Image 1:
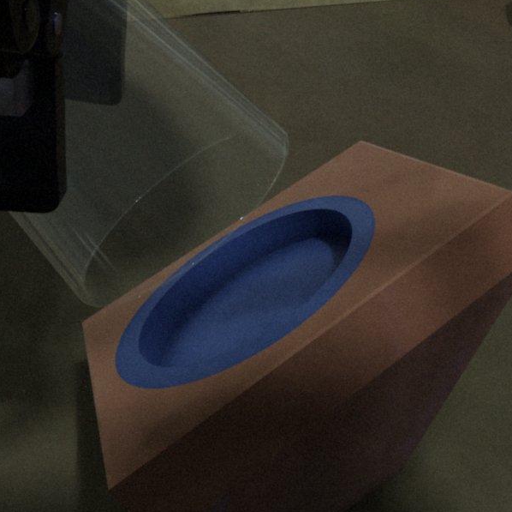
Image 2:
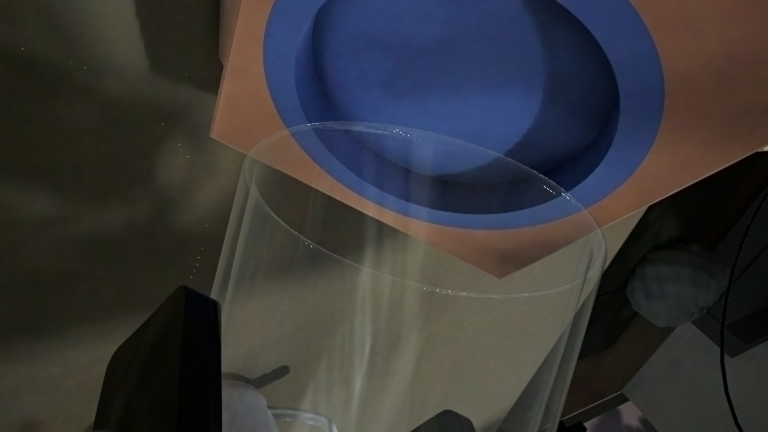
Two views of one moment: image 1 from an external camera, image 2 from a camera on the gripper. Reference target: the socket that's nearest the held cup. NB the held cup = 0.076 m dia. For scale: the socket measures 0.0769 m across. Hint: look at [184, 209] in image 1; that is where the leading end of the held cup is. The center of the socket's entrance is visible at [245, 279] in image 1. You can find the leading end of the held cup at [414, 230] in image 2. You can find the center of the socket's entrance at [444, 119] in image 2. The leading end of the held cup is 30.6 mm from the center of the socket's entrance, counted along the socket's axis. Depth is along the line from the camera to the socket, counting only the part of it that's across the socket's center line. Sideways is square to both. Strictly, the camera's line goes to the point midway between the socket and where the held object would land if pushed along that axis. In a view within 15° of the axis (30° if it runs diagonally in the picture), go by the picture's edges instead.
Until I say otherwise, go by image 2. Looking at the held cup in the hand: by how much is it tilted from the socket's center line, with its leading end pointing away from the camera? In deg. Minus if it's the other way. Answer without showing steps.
-8
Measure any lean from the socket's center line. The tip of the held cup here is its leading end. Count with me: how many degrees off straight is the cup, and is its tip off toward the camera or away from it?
8 degrees, toward the camera.
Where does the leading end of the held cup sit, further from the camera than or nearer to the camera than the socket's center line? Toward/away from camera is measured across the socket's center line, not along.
Further
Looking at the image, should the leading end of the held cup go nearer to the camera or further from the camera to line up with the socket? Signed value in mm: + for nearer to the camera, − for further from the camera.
3
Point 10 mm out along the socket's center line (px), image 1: [228, 255]
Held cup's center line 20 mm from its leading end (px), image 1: [137, 159]
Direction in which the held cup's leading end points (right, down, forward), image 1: [0.48, 0.69, 0.55]
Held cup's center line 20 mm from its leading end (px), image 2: [390, 319]
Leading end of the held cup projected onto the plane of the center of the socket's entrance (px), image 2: [444, 129]
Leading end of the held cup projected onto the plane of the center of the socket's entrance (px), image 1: [238, 286]
